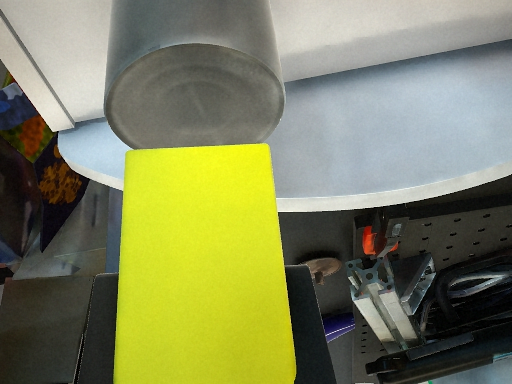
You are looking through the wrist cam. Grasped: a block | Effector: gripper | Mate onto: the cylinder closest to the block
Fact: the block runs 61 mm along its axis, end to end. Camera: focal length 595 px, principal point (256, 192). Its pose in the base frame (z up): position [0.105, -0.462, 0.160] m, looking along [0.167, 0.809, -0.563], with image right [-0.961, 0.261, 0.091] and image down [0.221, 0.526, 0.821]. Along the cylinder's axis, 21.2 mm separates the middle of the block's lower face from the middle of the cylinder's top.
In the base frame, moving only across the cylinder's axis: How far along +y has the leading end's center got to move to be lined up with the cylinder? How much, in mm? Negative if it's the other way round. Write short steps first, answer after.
Move right ≈ -0.4 mm, along [-0.95, 0.31, 0.00]
Move farther from the camera ≈ -1.7 mm, along [0.31, 0.95, 0.00]
y: -0.4 × 0.31 + -1.7 × 0.95 = -1.7 mm
=> -1.7
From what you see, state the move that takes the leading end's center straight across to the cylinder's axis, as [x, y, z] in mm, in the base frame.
[-0.1, -1.8, 0.0]
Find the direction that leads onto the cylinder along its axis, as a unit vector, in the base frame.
[0.00, 0.00, -1.00]
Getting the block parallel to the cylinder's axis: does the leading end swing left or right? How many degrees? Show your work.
Leading end at (201, 185)
30 mm back along its center line: (206, 310)
If it were straight, that would be at (207, 310)
The difference has a component of 1.5 px left
At about 5.11 px/mm, that's 1.5 / 5.11 = 0.3 mm
Its rear end leans asin(0.3 / 30) = 1° that way, so its leading end points right
=> Left, 1°
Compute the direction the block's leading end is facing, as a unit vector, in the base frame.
[-0.01, 0.00, -1.00]
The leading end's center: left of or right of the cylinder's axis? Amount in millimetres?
Right, 0.4 mm
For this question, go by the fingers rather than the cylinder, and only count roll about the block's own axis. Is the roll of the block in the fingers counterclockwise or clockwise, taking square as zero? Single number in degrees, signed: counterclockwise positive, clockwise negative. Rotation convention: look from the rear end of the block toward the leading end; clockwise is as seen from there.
0
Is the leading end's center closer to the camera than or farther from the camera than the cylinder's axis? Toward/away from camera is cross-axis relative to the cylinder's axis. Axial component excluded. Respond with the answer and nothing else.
Farther
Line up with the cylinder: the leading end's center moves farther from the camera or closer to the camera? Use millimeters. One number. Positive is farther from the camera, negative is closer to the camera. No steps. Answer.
-1.7
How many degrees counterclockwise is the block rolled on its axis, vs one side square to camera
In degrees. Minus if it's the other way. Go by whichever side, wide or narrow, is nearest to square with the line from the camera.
2
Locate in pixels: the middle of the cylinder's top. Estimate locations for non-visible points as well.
(196, 110)
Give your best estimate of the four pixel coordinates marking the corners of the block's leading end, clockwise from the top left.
(124, 148), (269, 141), (264, 216), (143, 223)
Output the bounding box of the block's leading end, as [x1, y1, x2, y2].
[124, 141, 269, 223]
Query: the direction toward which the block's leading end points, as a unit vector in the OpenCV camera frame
[-0.08, -0.82, 0.56]
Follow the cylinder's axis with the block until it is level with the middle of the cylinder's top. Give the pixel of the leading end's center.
(197, 115)
